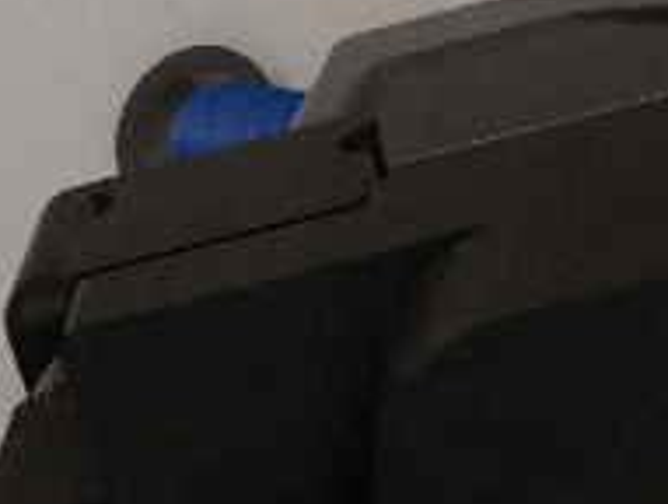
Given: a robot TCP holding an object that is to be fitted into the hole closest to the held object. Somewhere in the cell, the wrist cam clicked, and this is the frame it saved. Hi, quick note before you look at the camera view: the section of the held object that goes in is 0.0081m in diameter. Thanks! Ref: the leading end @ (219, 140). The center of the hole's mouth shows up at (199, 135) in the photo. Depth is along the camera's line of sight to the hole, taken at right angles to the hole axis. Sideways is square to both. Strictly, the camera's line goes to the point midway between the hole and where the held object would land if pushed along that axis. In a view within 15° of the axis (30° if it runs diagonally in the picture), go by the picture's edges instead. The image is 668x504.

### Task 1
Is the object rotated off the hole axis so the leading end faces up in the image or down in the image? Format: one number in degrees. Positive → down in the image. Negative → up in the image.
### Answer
8
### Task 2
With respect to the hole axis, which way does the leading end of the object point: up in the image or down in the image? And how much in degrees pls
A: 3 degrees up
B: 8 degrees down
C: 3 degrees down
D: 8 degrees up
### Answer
B
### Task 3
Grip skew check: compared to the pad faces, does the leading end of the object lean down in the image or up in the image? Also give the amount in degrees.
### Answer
Can't tell exactly from this view: somewhere between 30 degrees up and 20 degrees down. A closer look or another angle would help.
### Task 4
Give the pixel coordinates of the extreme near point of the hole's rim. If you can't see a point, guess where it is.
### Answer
(147, 111)
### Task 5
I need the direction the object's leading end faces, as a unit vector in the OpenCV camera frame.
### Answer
[-0.62, 0.06, 0.79]
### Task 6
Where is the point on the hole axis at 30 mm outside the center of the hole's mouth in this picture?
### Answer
(421, 239)
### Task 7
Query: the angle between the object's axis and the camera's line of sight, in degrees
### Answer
33 degrees
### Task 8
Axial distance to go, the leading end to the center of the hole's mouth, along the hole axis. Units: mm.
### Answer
3 mm
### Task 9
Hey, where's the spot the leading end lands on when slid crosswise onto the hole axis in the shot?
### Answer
(221, 146)
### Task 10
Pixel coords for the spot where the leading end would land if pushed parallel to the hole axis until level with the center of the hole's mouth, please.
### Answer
(197, 130)
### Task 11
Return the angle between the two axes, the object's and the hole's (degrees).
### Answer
9 degrees
